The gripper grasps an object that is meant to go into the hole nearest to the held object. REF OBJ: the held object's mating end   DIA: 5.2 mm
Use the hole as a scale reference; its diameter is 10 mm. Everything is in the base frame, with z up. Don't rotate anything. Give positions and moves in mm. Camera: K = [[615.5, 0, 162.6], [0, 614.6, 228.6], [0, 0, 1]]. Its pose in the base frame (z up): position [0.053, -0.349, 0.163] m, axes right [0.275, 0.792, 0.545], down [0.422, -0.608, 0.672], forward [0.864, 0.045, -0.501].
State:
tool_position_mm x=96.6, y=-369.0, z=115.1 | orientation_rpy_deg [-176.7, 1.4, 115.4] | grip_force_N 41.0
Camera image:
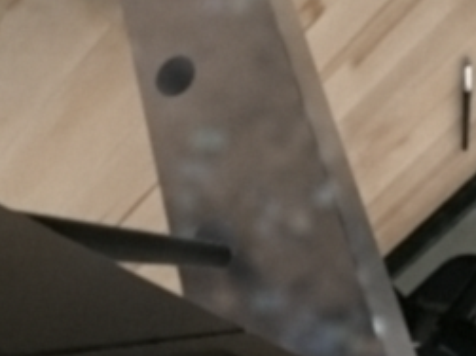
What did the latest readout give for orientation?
[-176.7, 1.4, 115.4]
